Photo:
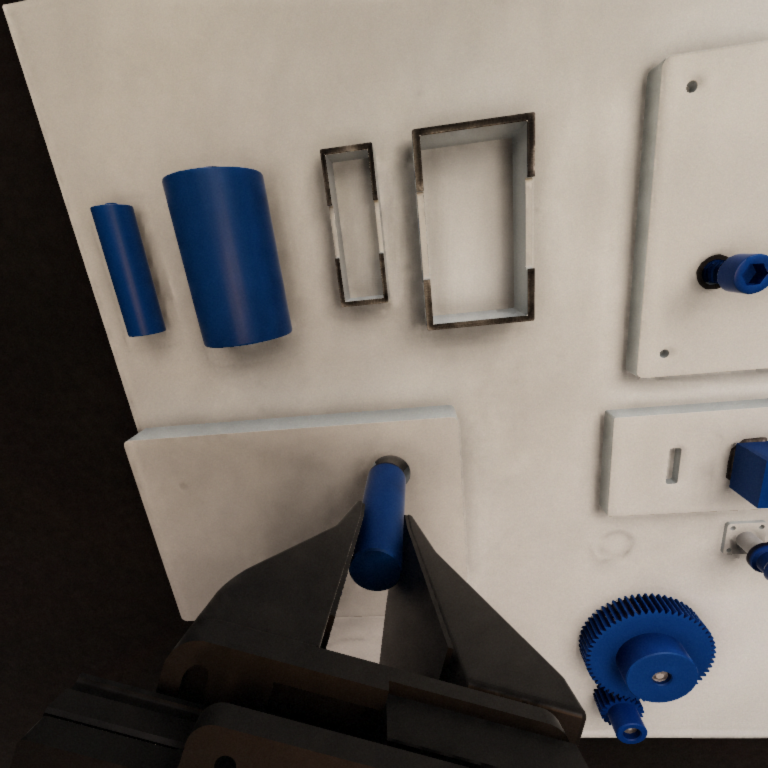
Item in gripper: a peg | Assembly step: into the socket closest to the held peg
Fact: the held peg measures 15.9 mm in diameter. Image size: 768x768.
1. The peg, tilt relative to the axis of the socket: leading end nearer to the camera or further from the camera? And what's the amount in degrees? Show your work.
If it were straight, the peg would be seen about 31° from end-on
It's seen about 32° from end-on
Its tail end leans 32 - 31 = 1° further from the camera, so its leading end points nearer to the camera
Answer: 1 degree nearer

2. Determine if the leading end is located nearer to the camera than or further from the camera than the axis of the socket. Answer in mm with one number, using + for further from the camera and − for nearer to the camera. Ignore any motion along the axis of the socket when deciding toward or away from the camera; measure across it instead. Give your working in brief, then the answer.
Leading end at x=386, y=478, socket at x=390, y=473
Gap along the axis ≈ 11.3 mm
Pushed straight in, it lands at x=388, y=465
Its miss has a component of 7.8 px nearer to the camera
Scale that way ≈ 2.01 px/mm
Offset = 7.8 / 2.01 = 3.9 mm
Answer: -3.9

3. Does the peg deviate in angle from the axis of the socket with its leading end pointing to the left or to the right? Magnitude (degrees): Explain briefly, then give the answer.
Leading end at x=386, y=478
50 mm back along its center line: x=375, y=570
If it were straight, that would be at x=376, y=569
The difference has a component of 0.7 px to the left
At about 3.4 px/mm, that's 0.7 / 3.4 = 0.2 mm
Its tail end leans asin(0.2 / 50) = 0° that way
Answer: 0 degrees
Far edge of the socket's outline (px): x=388, y=490
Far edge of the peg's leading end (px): x=384, y=495
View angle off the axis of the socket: 31 degrees
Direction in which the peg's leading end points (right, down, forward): [0.07, -0.32, 0.94]
